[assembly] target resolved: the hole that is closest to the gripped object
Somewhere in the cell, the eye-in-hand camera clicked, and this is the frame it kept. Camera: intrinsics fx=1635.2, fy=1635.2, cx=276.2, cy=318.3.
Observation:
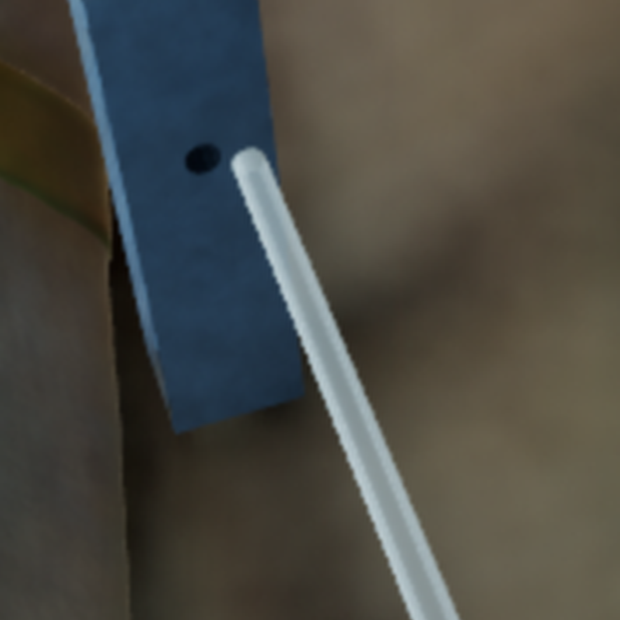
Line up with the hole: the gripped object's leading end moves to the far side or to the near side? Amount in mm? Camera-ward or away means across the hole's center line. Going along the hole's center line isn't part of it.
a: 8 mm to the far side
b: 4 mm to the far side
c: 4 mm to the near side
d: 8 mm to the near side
c
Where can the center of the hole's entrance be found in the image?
[202, 159]
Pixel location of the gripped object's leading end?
[248, 161]
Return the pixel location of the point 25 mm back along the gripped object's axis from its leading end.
[288, 259]
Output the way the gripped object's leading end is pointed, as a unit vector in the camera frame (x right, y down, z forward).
[-0.28, -0.71, 0.65]
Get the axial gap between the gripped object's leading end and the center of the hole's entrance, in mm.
1 mm
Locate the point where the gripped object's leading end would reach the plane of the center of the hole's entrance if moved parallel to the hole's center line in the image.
[247, 157]
